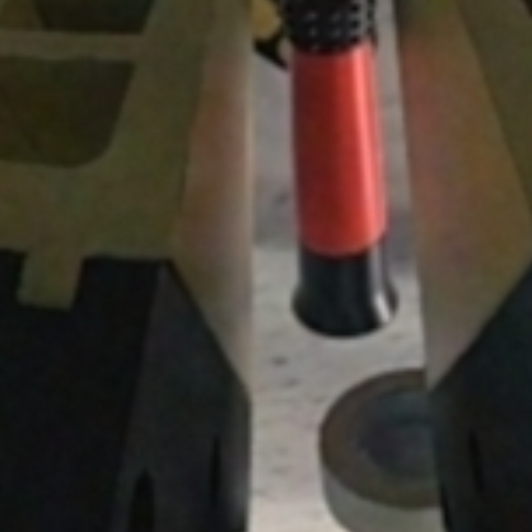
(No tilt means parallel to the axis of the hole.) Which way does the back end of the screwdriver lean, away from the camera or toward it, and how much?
Away from the camera, 4 degrees.

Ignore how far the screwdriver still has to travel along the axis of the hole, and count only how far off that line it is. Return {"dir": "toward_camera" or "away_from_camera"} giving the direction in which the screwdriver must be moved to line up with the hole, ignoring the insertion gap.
{"dir": "toward_camera"}

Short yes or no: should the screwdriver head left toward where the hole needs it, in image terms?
No

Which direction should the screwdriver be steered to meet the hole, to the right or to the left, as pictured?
It should be steered to the right.

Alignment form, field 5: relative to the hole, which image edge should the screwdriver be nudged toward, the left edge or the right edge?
Right edge
